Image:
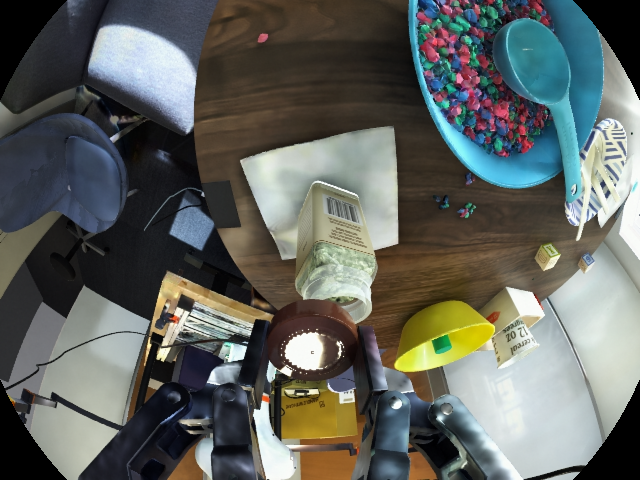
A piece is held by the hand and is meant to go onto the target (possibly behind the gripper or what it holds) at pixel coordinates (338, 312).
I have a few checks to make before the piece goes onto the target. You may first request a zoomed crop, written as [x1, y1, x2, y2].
[190, 200, 430, 440]
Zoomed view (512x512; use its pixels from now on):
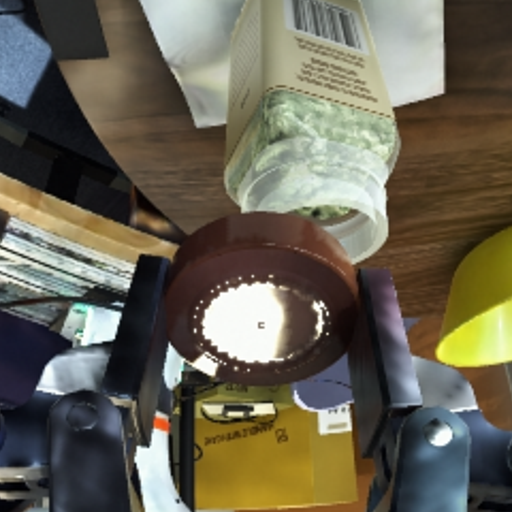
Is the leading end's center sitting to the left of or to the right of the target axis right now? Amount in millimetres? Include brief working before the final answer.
Leading end at (261, 290), target at (317, 239)
Gap along the axis ≈ 15.7 mm
Pushed straight on, it lands at (260, 235)
Its miss has a component of 57.1 px to the left
Scale that way ≈ 3.91 px/mm
Offset = 57.1 / 3.91 = 14.6 mm
=> left, 14.6 mm
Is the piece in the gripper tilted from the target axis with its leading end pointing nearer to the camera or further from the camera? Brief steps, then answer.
If it were straight, the piece would be seen about 65° from end-on
It's seen about 40° from end-on
Its rear end leans 65 - 40 = 25° nearer to the camera, so its leading end points further from the camera
=> further
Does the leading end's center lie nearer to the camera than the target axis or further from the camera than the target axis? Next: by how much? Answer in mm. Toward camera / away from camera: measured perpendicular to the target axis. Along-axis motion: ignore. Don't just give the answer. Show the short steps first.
Leading end at (261, 290), target at (317, 239)
Gap along the axis ≈ 15.7 mm
Pushed straight on, it lands at (260, 235)
Its miss has a component of 8.3 px nearer to the camera
Scale that way ≈ 2.0 px/mm
Offset = 8.3 / 2.0 = 4.2 mm
=> nearer, 4.2 mm
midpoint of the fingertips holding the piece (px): (263, 287)
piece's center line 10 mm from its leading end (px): (262, 318)
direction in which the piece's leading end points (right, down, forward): [-0.04, -0.30, 0.95]
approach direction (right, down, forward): [-0.04, -0.66, 0.75]
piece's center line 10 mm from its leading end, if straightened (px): (262, 328)
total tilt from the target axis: 24°
